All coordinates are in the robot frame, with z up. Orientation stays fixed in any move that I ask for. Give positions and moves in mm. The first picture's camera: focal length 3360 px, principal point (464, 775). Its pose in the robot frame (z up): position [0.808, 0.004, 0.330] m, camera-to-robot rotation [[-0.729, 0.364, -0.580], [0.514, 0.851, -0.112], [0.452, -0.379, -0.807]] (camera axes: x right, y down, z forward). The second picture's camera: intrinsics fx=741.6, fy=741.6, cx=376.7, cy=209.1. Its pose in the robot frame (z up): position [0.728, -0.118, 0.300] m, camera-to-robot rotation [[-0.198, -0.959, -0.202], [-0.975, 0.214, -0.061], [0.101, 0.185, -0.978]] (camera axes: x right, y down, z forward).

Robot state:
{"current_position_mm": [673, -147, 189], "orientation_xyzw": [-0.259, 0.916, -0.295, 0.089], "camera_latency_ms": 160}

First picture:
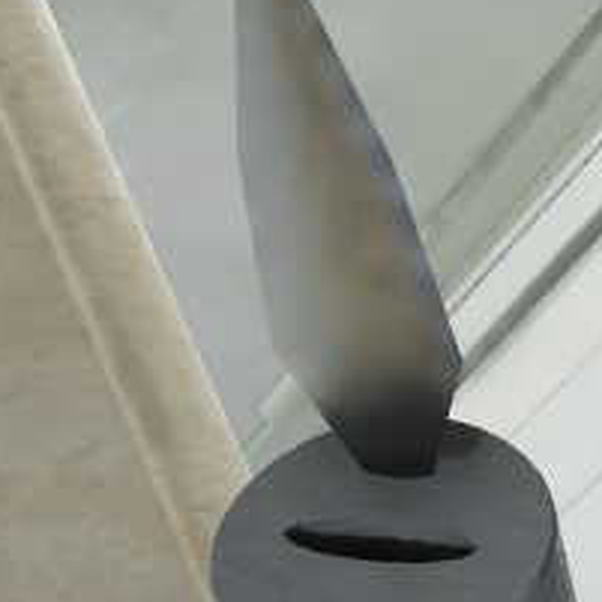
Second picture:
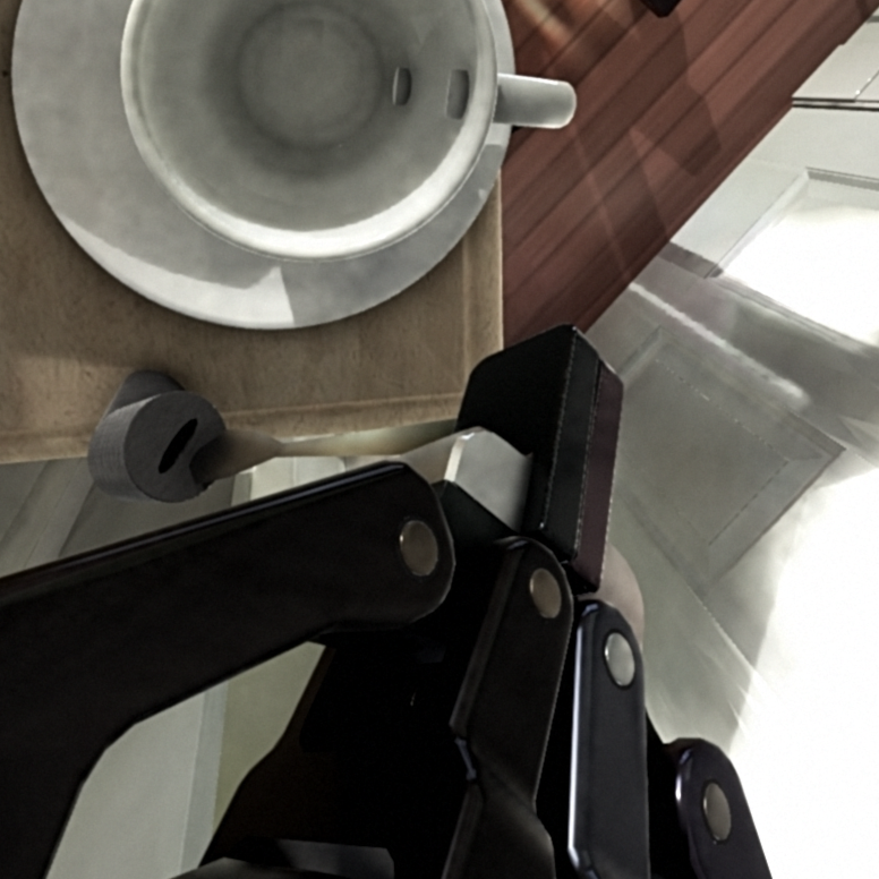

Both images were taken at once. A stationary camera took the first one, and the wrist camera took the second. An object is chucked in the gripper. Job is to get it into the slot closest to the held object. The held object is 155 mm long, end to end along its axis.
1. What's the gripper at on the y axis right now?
-147
